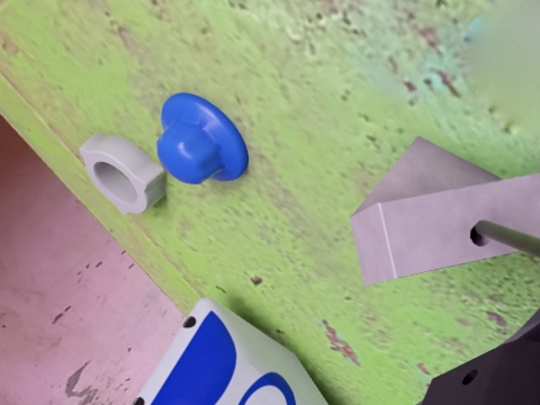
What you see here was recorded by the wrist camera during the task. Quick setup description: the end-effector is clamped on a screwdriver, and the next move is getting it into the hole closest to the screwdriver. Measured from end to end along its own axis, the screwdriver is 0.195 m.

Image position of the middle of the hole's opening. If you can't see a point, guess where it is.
[480, 235]

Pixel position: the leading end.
[475, 224]

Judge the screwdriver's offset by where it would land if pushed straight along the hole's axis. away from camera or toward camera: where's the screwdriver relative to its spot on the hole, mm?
toward camera, 3 mm

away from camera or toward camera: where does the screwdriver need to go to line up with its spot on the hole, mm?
away from camera, 3 mm

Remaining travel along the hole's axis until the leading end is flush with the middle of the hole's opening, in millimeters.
6 mm

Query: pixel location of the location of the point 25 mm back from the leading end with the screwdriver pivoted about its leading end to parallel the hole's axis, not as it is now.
[502, 215]

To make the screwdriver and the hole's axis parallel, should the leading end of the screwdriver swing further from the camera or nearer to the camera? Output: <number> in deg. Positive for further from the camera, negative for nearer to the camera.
-8.8

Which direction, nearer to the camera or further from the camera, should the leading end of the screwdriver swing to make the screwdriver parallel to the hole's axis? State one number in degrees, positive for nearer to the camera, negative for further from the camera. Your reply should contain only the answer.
+8.8

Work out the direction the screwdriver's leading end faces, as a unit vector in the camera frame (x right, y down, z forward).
[-0.24, -0.21, 0.95]

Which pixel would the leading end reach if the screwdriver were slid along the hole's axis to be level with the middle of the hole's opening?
[469, 226]

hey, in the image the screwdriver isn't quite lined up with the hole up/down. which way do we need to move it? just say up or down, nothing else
down

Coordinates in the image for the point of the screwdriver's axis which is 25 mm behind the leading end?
[496, 232]

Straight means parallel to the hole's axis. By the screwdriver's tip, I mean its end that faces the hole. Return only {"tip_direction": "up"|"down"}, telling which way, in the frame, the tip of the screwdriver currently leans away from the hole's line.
{"tip_direction": "up"}

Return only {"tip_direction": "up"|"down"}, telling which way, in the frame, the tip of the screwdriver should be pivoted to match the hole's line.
{"tip_direction": "down"}

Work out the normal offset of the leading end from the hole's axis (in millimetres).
6
